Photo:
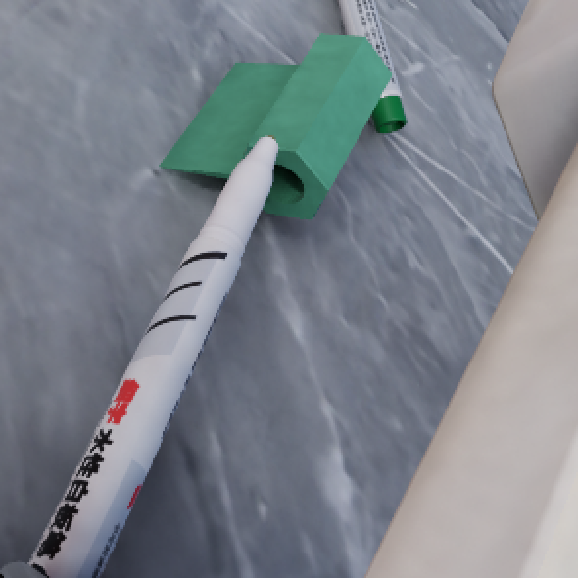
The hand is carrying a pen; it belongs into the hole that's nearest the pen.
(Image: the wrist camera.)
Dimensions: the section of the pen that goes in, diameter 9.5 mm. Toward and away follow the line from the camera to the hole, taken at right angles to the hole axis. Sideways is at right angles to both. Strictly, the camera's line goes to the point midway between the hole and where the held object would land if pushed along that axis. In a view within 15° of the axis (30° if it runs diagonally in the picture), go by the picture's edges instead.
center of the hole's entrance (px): (280, 184)
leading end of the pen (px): (272, 136)
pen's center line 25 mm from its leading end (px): (229, 225)
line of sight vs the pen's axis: 46.9°
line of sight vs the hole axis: 49.7°
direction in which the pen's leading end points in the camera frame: [0.32, -0.77, 0.55]
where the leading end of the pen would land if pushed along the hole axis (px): (273, 135)
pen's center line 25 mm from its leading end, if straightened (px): (218, 220)
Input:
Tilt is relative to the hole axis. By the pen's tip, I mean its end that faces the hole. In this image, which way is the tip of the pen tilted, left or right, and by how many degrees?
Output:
Left, 5.1 degrees
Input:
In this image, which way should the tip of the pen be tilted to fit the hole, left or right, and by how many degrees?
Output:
Right, 5.1 degrees
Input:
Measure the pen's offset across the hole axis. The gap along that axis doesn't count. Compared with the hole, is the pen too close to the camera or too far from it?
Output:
Too close
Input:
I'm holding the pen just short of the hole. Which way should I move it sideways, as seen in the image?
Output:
Right.
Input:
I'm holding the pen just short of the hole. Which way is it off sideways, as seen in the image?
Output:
Left.
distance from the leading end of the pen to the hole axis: 0.0134 m
